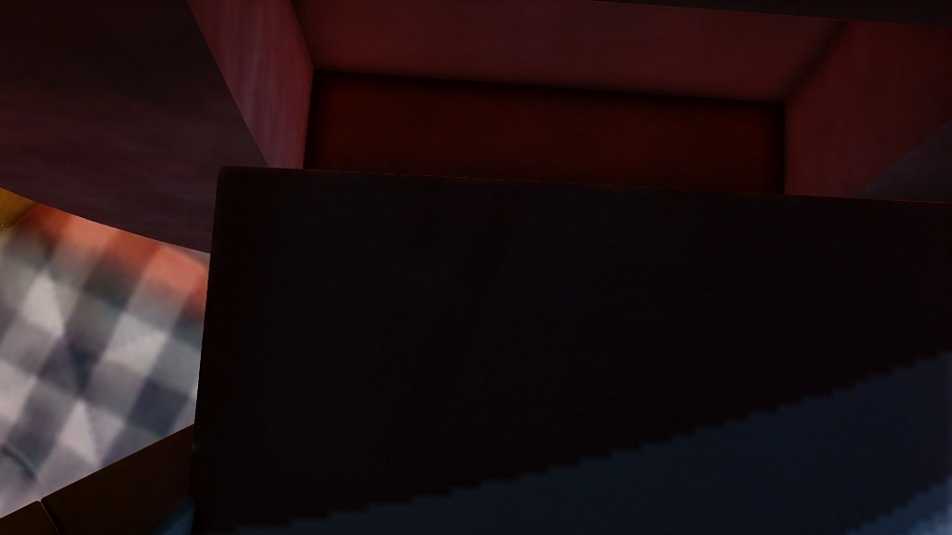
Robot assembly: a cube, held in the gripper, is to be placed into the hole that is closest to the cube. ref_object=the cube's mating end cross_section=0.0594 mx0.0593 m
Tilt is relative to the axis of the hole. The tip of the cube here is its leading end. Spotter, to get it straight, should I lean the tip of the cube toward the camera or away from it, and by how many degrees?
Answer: Away from the camera, 3°

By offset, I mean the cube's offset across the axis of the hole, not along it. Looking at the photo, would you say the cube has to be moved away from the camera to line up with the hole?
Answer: No

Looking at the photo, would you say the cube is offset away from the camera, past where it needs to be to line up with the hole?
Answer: Yes

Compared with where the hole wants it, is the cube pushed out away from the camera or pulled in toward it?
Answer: Pushed out
